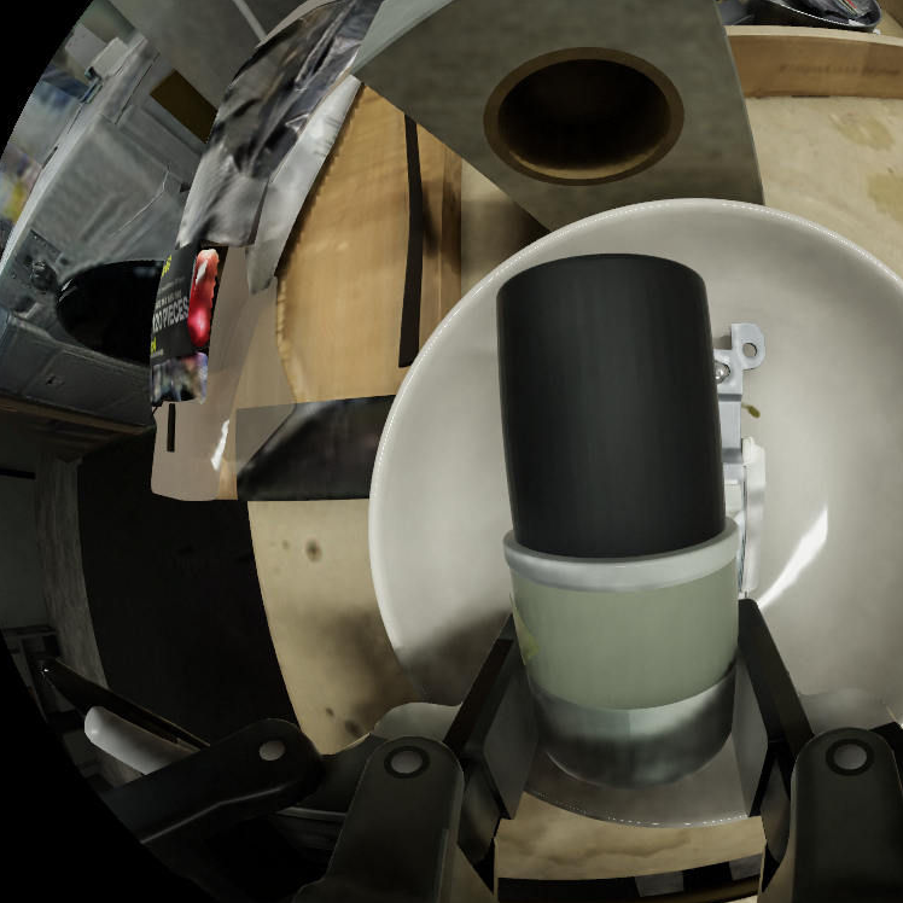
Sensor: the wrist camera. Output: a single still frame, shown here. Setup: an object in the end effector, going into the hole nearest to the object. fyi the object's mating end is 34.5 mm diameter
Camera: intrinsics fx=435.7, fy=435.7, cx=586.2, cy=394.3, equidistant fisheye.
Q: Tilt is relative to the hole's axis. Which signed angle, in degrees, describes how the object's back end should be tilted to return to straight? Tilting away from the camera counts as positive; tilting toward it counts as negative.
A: -8°

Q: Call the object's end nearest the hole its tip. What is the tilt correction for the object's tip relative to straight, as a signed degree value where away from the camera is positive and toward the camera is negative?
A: +8°
